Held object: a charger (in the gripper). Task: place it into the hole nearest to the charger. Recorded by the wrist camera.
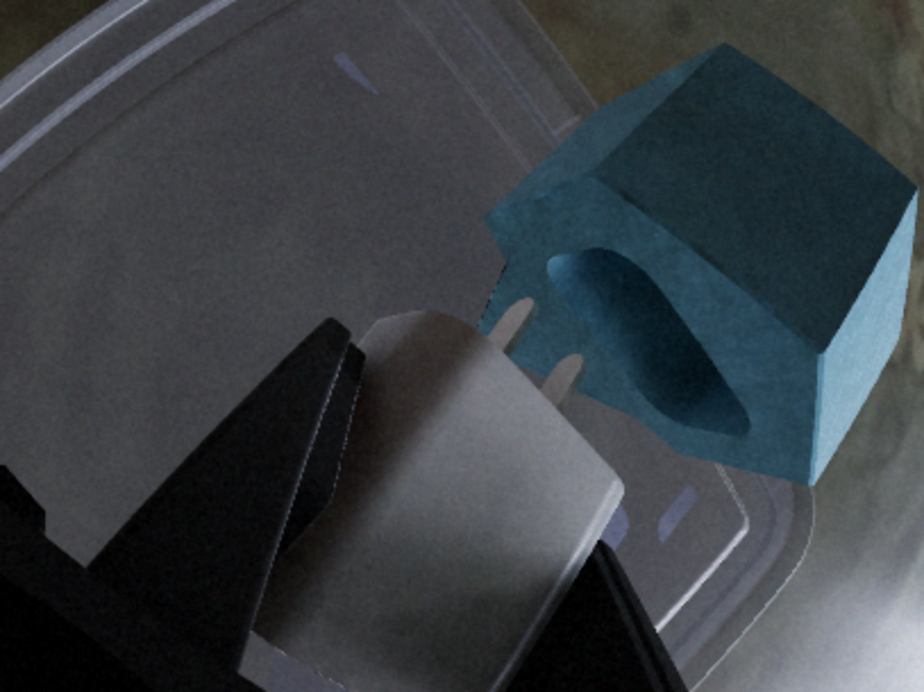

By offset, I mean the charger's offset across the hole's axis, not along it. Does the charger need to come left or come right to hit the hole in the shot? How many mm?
Right, 14 mm
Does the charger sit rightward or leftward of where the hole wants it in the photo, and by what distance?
Leftward, 14 mm
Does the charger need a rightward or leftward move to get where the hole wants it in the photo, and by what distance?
Rightward, 14 mm
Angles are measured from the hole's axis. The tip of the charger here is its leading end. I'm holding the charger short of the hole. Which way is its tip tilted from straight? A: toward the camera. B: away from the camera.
B
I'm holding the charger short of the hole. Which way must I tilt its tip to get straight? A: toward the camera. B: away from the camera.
A
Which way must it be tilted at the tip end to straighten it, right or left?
right
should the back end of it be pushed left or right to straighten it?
left
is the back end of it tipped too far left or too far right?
right
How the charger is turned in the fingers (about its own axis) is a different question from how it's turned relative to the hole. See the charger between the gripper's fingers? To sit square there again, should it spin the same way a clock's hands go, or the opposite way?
It should spin the opposite way to a clock's hands, by 10°.
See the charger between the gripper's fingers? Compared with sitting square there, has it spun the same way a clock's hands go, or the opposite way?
It has spun the same way as a clock's hands, by 10°.
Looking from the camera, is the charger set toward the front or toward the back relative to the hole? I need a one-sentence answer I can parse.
It is set toward the front.
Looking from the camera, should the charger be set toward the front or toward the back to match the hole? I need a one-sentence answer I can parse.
It should be set toward the back.
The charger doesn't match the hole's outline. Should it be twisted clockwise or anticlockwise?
anticlockwise
